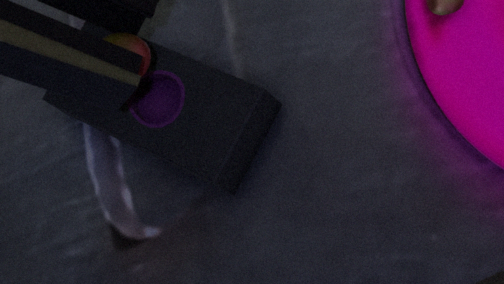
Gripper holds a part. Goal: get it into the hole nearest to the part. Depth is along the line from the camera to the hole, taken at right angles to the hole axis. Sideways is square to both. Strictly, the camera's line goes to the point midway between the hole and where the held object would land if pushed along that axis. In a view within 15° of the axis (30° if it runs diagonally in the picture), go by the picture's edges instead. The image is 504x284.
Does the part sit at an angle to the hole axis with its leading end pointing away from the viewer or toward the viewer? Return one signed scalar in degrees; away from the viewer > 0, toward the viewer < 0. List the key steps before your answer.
If it were straight, the part would be seen about 39° from end-on
It's seen about 32° from end-on
Its tail end leans 39 - 32 = 7° toward the viewer, so its leading end points away from the viewer
Answer: 7
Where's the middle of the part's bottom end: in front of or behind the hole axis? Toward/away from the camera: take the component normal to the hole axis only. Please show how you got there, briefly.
Leading end at (125,60), hole at (154,98)
Gap along the axis ≈ 22.2 mm
Pushed straight in, it lands at (156,84)
Its miss has a component of 7.2 px away from the viewer
Scale that way ≈ 2.23 px/mm
Offset = 7.2 / 2.23 = 3.2 mm
Answer: Behind
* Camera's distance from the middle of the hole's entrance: 41.0 cm
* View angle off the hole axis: 37°
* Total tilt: 9°
